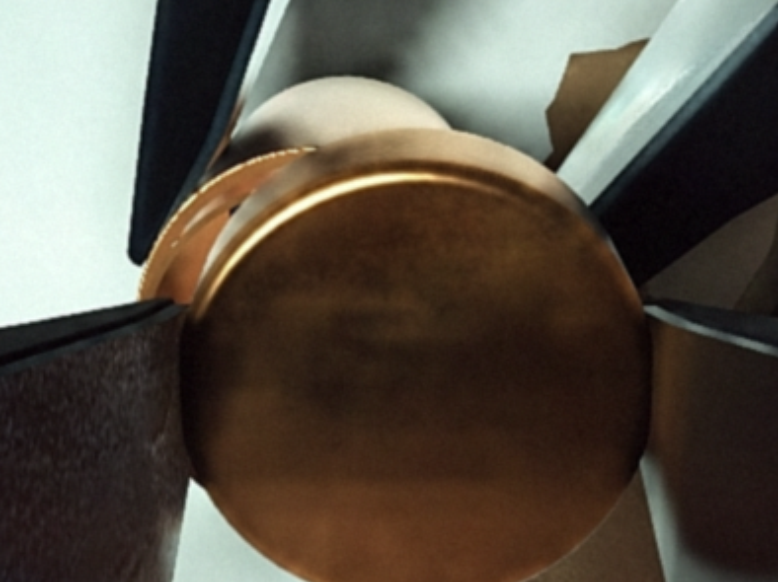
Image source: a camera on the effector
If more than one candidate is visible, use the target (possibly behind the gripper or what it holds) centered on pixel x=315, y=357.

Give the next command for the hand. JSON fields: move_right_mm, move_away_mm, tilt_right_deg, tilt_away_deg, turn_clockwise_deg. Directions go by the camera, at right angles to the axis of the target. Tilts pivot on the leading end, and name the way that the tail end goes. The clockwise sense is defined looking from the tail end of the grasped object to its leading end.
{"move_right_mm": -7.6, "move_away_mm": 5.7, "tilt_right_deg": -1, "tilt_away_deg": -5, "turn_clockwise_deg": 0}
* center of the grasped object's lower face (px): (413, 339)
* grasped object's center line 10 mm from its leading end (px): (415, 395)
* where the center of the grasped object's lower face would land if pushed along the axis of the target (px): (412, 300)
